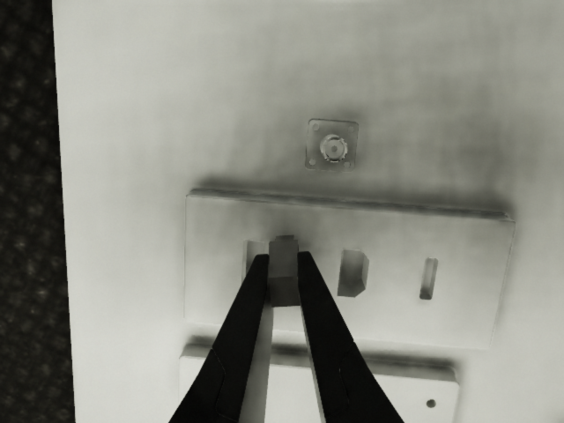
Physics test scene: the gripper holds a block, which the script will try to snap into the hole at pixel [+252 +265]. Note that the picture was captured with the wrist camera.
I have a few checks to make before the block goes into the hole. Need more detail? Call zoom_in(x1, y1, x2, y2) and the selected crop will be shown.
zoom_in(200, 160, 340, 300)
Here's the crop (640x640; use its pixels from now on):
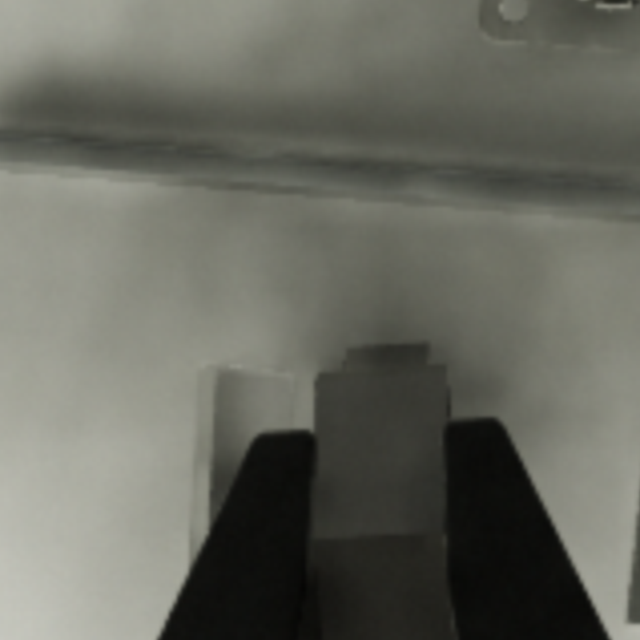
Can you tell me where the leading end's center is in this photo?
[397, 456]
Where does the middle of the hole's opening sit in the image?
[240, 484]
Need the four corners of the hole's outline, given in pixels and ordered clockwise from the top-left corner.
[200, 364], [294, 372], [280, 601], [188, 592]
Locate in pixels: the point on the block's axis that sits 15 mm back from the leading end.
[391, 535]
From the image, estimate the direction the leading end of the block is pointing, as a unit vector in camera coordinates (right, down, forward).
[0.04, -0.26, 0.97]
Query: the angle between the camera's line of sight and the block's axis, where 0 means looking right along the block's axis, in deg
22
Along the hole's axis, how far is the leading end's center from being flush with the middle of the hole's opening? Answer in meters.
0.002 m
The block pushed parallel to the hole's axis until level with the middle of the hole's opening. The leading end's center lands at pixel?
[398, 447]
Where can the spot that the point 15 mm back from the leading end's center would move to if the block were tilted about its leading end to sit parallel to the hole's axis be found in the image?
[388, 529]
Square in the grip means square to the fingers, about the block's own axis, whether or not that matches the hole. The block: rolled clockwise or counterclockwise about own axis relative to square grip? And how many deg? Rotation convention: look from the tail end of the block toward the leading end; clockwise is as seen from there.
0 degrees
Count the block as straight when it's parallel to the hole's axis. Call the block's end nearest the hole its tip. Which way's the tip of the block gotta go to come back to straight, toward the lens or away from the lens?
Away
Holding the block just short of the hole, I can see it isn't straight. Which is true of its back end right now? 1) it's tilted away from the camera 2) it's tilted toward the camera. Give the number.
1
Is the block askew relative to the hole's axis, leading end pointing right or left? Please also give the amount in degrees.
1 degree left
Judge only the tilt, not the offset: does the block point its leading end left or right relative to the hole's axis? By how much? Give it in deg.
1 degree left
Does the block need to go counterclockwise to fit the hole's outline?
No
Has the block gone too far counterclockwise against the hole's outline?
Yes
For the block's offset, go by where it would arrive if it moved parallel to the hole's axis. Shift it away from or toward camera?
Away
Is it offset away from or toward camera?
Toward
